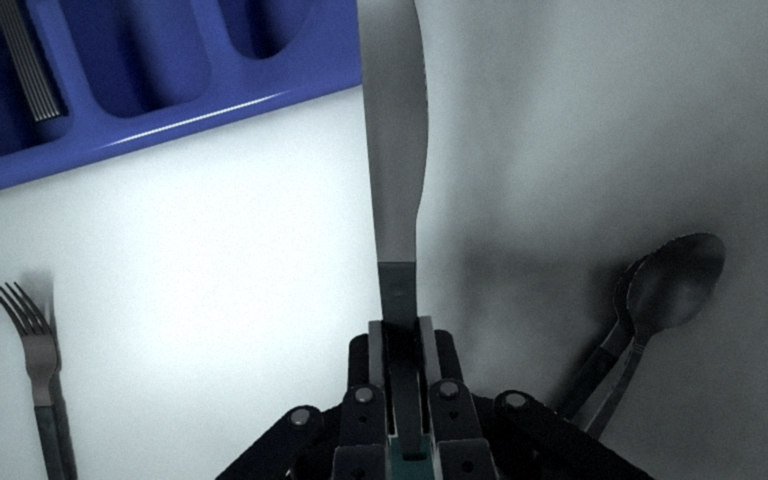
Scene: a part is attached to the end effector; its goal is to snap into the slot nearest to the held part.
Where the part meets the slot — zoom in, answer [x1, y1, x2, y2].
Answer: [350, 380, 450, 480]
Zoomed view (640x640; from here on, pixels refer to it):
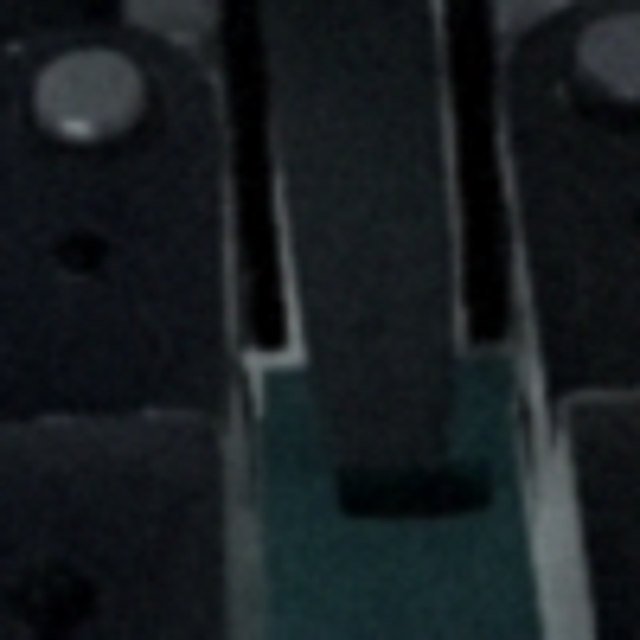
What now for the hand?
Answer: Tilt the part's back end 9 degrees towards the camera, pivoting on its leading end. Roll it 5 degrees counterclockwise, as seen from its back end. Shift the part 1.8 mm right. Then push it straight in.
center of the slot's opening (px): (412, 489)
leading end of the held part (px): (386, 453)
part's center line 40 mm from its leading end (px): (363, 109)
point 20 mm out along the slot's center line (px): (406, 370)
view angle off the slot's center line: 22 degrees
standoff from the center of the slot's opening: 5.4 mm
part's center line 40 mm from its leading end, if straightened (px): (368, 191)
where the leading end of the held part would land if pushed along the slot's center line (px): (388, 484)
